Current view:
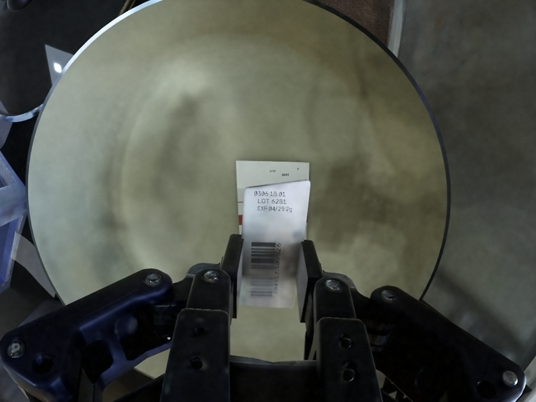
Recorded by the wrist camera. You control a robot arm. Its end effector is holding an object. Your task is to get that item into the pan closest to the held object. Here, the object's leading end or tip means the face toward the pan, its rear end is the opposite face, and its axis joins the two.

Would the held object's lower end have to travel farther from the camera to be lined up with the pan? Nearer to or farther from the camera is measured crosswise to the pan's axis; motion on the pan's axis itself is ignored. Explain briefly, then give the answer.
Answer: Leading end at (270, 250), pan at (214, 251)
Gap along the axis ≈ 7.3 mm
Pushed straight in, it lands at (269, 243)
Its miss has a component of 16.9 px closer to the camera
Scale that way ≈ 1.76 px/mm
Offset = 16.9 / 1.76 = 9.6 mm
=> Yes
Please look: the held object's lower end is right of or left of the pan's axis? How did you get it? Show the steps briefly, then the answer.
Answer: Leading end at (270, 250), pan at (214, 251)
Gap along the axis ≈ 7.3 mm
Pushed straight in, it lands at (269, 243)
Its miss has a component of 53.5 px right
Scale that way ≈ 1.97 px/mm
Offset = 53.5 / 1.97 = 27.2 mm
=> Right
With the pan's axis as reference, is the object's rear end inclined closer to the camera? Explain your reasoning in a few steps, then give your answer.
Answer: Leading end at (270, 250)
10 mm back along its center line: (270, 261)
If it were straight, that would be at (270, 260)
The difference has a component of 1.7 px farther from the camera
At about 1.99 px/mm, that's 1.7 / 1.99 = 0.9 mm
Its rear end leans asin(0.9 / 10) = 5° that way, so its leading end points closer to the camera
=> No
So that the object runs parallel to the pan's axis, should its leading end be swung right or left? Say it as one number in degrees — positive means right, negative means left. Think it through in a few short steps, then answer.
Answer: Leading end at (270, 250)
10 mm back along its center line: (270, 261)
If it were straight, that would be at (270, 260)
The difference has a component of 0.4 px right
At about 2.24 px/mm, that's 0.4 / 2.24 = 0.2 mm
Its rear end leans asin(0.2 / 10) = 1° that way, so its leading end points left
=> 1
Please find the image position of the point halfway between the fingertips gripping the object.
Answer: (271, 254)
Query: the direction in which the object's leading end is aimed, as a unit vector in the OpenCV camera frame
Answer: [-0.02, -0.35, 0.94]
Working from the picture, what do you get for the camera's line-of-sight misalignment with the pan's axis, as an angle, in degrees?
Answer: 28
